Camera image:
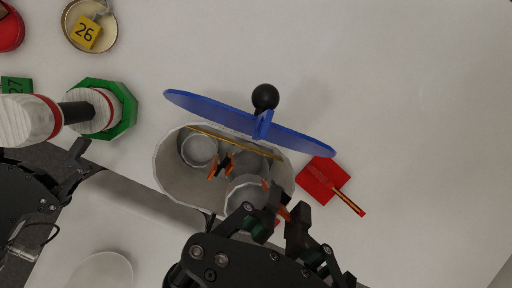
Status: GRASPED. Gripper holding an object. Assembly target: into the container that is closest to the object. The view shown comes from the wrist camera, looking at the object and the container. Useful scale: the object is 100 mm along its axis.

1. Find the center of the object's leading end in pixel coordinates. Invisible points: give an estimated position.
(248, 196)
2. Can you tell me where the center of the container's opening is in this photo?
(247, 170)
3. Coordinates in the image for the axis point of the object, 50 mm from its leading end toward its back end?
(252, 214)
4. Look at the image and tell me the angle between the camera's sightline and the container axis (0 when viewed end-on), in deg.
18.0°
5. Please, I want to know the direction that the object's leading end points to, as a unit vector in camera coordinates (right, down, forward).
[-0.08, -0.08, 0.99]
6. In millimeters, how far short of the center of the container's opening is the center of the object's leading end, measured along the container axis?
Hard to tell at this size: about 73 to 108 mm. A closer look would settle it.
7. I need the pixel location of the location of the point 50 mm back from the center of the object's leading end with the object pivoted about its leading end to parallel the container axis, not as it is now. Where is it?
(254, 221)
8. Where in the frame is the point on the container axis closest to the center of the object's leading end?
(253, 195)
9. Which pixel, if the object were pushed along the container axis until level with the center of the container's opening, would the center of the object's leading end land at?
(243, 171)
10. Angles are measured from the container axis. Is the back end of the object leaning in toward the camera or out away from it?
toward
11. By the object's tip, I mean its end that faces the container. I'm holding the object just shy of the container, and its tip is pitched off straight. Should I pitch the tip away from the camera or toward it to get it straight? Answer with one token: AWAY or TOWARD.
TOWARD
